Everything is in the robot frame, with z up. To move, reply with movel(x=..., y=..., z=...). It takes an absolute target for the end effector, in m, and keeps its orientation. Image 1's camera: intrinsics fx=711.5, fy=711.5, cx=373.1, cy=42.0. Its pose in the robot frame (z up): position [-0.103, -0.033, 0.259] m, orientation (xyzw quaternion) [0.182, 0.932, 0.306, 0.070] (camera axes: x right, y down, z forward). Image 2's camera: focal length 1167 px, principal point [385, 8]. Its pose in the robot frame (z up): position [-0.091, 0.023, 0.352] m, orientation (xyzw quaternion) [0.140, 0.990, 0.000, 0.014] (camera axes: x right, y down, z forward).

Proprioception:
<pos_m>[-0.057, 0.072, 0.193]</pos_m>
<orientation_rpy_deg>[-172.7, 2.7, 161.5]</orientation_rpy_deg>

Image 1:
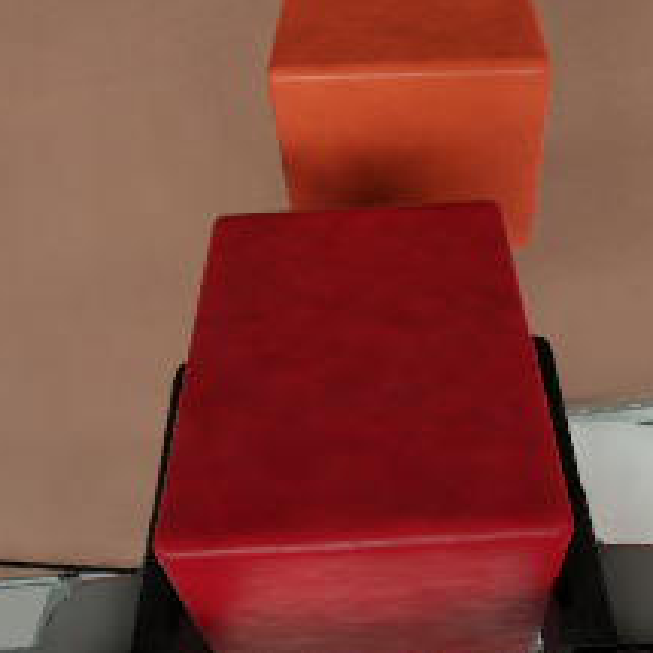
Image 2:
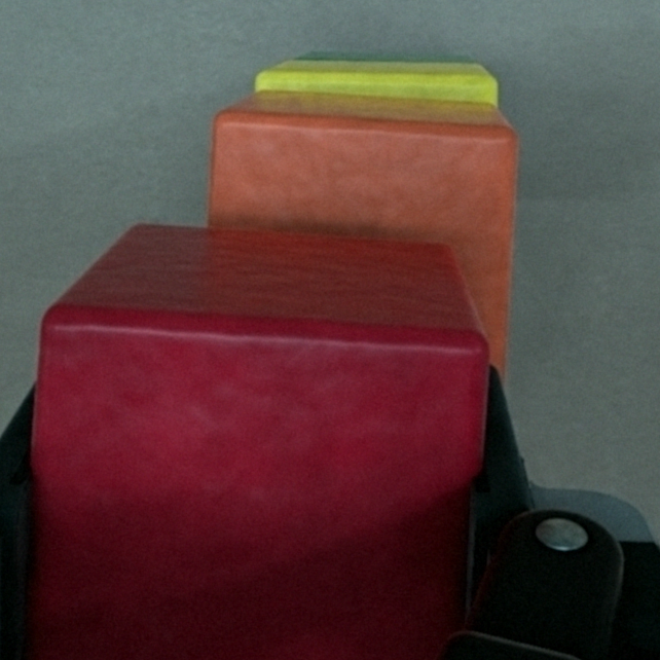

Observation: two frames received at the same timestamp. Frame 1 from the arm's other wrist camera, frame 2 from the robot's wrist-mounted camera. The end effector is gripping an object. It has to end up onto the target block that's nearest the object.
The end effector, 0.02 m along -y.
movel(x=-0.057, y=0.052, z=0.193)
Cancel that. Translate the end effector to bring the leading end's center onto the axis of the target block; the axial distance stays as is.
movel(x=-0.071, y=0.061, z=0.193)
